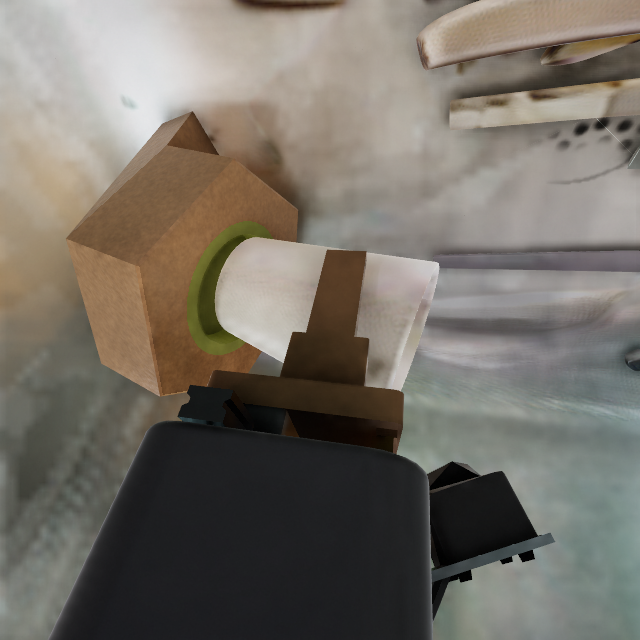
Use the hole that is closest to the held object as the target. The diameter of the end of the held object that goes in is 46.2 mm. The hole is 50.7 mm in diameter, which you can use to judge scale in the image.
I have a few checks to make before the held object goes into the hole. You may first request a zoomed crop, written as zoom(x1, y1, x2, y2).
zoom(180, 140, 490, 450)
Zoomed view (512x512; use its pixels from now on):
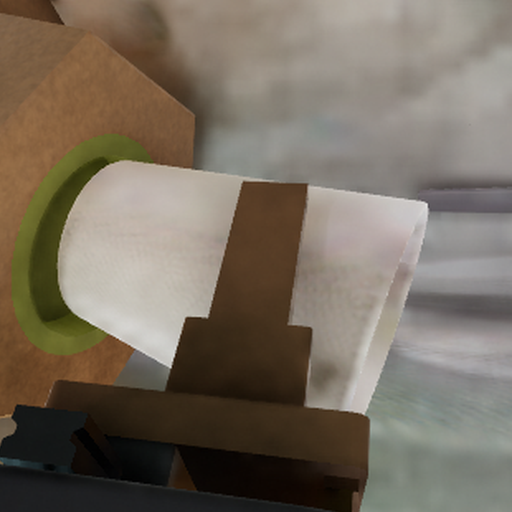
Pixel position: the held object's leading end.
(110, 240)
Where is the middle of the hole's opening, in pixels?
(98, 248)
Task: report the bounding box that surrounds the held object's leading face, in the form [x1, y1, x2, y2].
[55, 159, 154, 318]
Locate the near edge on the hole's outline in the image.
(36, 227)
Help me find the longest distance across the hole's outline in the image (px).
189 px
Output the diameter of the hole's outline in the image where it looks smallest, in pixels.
112 px
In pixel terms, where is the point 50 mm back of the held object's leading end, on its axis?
(280, 298)
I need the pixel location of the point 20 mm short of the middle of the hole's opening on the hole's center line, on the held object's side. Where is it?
(159, 271)
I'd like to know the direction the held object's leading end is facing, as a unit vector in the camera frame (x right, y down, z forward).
[-0.89, -0.31, 0.33]
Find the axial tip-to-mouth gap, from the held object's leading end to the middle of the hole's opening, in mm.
3 mm
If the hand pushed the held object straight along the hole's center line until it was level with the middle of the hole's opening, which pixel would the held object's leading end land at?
(101, 237)
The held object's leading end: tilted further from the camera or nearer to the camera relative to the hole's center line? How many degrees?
Nearer, 3°
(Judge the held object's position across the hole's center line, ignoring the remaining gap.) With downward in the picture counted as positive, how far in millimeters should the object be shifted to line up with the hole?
+3 mm
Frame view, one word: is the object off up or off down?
up
